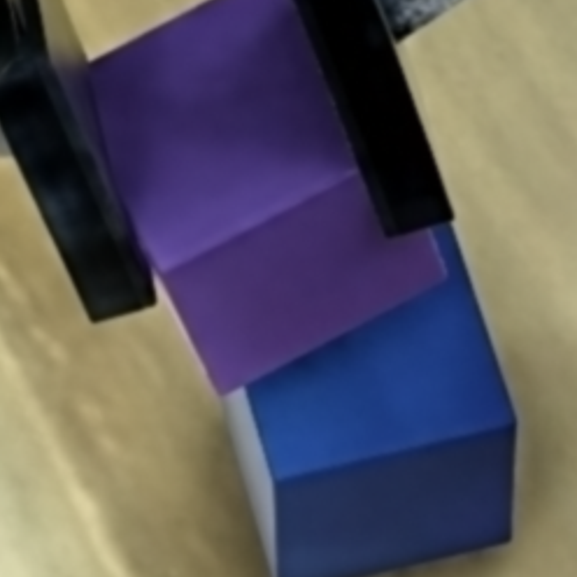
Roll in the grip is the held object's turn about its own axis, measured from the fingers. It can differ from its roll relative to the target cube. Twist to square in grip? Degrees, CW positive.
+13°

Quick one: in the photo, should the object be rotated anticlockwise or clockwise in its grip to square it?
It should be rotated clockwise in its grip.

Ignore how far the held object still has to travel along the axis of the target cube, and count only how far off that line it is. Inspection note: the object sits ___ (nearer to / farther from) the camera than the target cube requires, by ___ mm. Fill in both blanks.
Farther from, 4 mm

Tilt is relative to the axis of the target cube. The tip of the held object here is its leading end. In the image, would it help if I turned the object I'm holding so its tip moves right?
No

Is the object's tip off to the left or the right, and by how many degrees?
The right, 11°

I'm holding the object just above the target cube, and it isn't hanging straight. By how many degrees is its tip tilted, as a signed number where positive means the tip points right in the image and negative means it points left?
11°

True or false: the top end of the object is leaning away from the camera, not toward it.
False

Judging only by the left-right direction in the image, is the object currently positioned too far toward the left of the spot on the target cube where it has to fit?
Yes

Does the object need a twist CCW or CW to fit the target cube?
It needs a 10° twist CW.

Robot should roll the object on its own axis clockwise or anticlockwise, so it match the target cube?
clockwise
